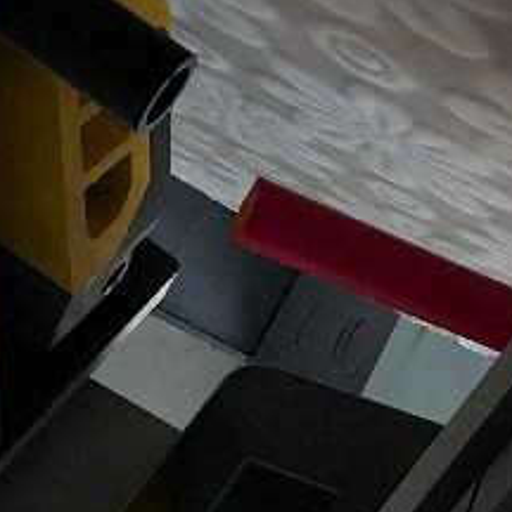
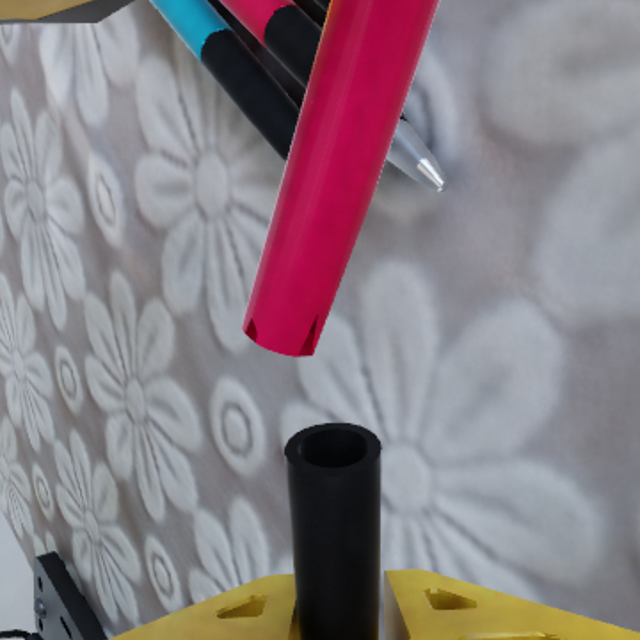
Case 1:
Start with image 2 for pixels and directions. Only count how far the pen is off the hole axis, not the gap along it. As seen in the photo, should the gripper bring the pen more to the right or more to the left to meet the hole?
It should bring it more to the right.
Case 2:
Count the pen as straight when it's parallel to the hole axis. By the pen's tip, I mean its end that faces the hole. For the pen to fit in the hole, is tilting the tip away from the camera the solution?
No
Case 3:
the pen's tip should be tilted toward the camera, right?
yes
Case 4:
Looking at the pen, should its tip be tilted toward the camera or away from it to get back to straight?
toward
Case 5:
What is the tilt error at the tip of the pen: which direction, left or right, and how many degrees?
Left, 19°
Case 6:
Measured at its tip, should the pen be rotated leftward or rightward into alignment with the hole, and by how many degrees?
Rightward, 19°
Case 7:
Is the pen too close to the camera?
Yes.
